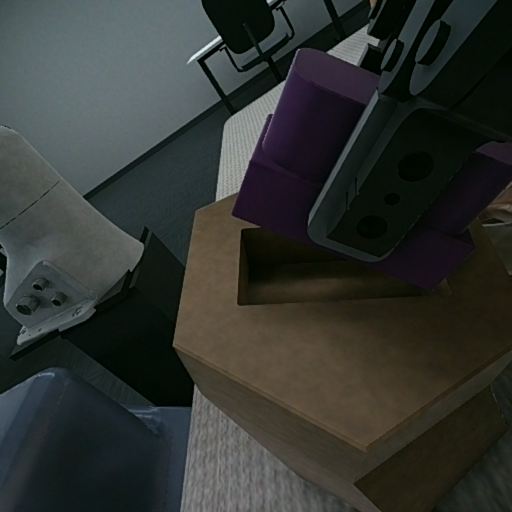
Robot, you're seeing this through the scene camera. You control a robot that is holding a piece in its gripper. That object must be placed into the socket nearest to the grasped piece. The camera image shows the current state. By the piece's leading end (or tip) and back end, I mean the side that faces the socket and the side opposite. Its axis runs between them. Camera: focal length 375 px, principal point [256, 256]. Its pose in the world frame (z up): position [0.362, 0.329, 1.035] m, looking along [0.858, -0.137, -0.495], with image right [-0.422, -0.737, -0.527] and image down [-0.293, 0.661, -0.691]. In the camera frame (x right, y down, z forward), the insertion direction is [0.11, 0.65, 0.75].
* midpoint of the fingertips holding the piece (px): [352, 186]
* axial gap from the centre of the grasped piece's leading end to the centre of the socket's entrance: 17.7 mm
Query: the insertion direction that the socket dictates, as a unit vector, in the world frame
[0.41, 0.24, -0.88]
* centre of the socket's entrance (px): [334, 257]
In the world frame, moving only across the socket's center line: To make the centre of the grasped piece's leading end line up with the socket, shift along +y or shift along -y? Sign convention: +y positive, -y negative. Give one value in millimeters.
-0.6
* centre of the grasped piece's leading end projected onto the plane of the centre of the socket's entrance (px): [333, 258]
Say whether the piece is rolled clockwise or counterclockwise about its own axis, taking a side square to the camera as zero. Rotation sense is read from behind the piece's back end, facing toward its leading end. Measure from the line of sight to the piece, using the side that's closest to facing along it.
counterclockwise
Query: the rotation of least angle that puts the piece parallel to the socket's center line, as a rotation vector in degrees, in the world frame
[-21, 11, -7]
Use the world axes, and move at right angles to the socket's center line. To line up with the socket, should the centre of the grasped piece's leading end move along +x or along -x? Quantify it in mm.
0.0 mm
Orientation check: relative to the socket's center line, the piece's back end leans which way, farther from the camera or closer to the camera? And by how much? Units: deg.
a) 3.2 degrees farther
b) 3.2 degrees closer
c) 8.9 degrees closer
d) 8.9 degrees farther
d
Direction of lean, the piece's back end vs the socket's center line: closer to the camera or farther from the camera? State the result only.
farther
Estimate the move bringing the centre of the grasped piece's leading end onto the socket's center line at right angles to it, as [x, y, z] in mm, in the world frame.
[0.0, -0.6, -0.2]
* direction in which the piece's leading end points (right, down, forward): [-0.31, 0.67, 0.67]
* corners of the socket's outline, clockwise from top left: [240, 228], [420, 215], [452, 294], [236, 306]
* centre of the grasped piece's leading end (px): [335, 222]
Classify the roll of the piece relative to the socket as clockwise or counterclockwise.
clockwise
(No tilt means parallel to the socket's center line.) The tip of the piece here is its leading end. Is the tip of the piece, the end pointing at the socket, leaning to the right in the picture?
No
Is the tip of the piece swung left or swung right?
It's swung left.
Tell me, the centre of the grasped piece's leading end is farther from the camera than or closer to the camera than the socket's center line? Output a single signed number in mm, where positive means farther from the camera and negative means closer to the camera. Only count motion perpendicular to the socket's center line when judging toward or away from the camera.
-0.4
